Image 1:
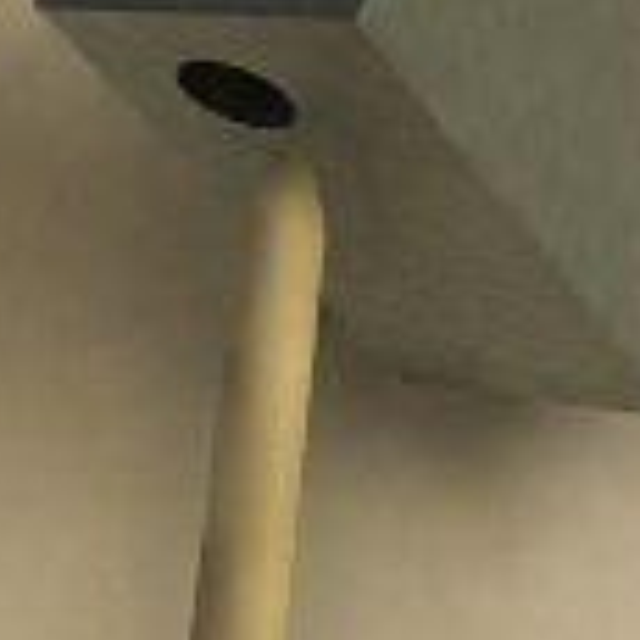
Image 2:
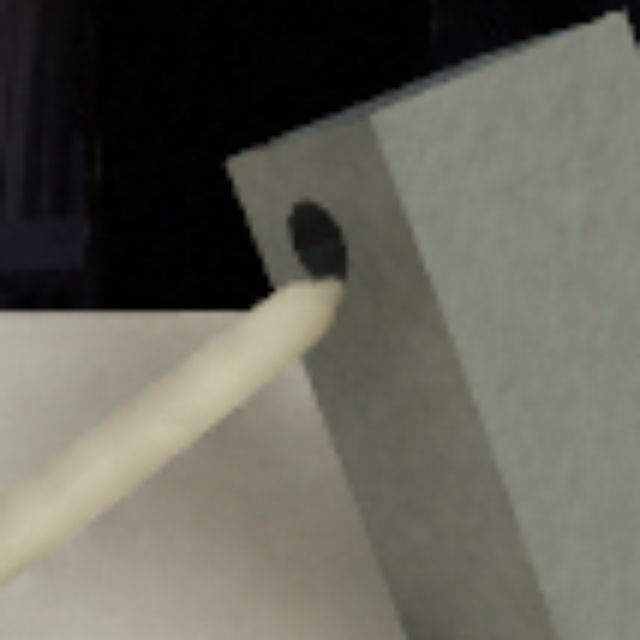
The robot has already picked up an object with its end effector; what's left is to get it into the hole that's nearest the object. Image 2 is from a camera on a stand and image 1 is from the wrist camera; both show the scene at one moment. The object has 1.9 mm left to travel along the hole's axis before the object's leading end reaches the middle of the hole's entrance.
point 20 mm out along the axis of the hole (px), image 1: (126, 367)
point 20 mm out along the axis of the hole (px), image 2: (138, 325)
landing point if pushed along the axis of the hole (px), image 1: (301, 128)
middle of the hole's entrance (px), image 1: (236, 95)

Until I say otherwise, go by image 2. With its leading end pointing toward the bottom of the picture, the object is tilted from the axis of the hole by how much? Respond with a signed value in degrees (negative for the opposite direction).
-9

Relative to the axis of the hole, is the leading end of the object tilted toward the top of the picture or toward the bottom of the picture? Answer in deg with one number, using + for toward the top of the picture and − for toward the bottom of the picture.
9
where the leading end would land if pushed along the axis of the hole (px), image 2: (350, 280)
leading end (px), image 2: (334, 287)

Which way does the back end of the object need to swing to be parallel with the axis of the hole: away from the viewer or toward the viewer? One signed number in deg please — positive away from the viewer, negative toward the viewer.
11

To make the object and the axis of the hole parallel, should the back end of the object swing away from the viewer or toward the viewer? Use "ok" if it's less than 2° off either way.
away
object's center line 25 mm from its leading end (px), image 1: (249, 520)

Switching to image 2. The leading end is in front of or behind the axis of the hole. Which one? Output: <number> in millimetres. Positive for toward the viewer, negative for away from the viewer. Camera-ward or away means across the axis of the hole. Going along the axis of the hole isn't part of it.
2.3

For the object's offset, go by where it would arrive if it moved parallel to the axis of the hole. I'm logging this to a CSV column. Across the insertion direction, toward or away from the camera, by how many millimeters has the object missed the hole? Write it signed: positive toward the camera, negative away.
2.3
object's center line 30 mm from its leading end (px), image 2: (108, 461)
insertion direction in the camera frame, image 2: [0.80, -0.34, 0.49]
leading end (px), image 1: (291, 153)
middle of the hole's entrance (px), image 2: (318, 243)

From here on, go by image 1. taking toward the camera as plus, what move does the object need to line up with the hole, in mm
+1.2 mm
